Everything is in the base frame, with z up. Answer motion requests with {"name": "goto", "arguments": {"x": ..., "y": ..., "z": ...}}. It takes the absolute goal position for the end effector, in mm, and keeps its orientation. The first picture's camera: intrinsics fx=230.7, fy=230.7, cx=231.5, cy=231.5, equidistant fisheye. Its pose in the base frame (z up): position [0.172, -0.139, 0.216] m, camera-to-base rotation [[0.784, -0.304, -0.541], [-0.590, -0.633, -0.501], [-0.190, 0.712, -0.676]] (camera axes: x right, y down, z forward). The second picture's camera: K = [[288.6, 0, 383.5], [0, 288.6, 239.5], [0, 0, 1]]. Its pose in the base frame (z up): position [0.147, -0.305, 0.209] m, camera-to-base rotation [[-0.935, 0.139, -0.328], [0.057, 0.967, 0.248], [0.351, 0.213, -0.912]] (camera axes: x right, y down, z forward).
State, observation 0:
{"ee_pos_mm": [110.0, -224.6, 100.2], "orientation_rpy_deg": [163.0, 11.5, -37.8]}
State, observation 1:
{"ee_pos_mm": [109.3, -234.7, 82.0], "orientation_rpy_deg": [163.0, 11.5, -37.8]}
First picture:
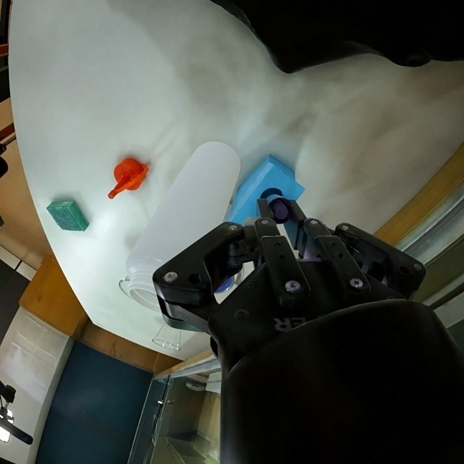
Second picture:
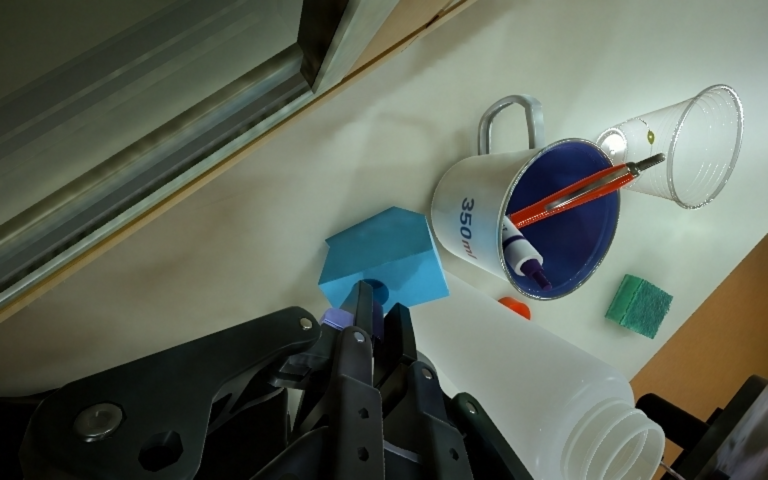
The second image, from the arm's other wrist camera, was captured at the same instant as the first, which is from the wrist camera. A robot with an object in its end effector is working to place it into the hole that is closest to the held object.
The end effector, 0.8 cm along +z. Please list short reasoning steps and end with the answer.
Now at [109.3, -234.7, 82.0]
Move by [0.0, 0.0, 8.0]
x: 109.3 + 0.0 = 109.3
y: -234.7 + 0.0 = -234.7
z: 82.0 + 8.0 = 90.0
Final answer: {"name": "goto", "arguments": {"x": 109.3, "y": -234.7, "z": 90.0}}
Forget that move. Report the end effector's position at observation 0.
[110.0, -224.6, 100.2]
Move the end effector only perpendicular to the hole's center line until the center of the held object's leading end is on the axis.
{"name": "goto", "arguments": {"x": 109.5, "y": -234.7, "z": 81.9}}
